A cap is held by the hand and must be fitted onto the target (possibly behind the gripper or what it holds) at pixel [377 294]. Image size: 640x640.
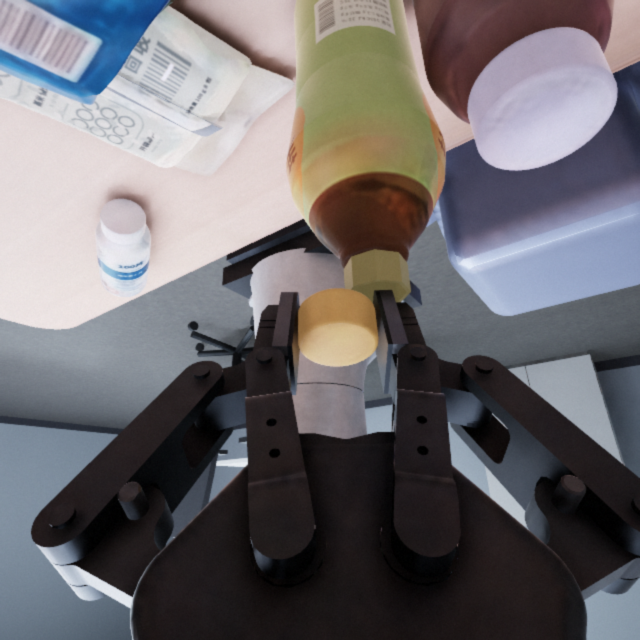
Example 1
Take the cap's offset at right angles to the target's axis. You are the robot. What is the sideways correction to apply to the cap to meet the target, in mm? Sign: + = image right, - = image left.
+16.9 mm
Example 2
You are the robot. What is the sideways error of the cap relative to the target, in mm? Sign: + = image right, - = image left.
-16.9 mm
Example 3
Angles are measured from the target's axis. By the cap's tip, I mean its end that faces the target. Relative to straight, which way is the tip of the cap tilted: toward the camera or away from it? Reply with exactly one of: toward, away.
away
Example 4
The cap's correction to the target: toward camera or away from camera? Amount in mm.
Toward camera, 3.2 mm.
